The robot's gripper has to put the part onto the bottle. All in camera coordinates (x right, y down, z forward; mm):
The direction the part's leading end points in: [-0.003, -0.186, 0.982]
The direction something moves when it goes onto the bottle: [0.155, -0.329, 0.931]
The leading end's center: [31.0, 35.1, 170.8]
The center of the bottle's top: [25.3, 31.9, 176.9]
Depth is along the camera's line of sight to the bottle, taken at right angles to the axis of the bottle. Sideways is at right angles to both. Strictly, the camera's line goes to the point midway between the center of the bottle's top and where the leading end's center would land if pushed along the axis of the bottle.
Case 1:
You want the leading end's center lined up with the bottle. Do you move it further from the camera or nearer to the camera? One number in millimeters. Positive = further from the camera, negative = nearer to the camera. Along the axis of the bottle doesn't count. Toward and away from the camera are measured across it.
-1.3
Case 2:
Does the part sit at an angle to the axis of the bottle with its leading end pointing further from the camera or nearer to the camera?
further
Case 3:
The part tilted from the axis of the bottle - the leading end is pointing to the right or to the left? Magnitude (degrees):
left, 9.4 deg
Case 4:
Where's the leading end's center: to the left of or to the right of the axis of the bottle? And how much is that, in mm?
right, 6.7 mm
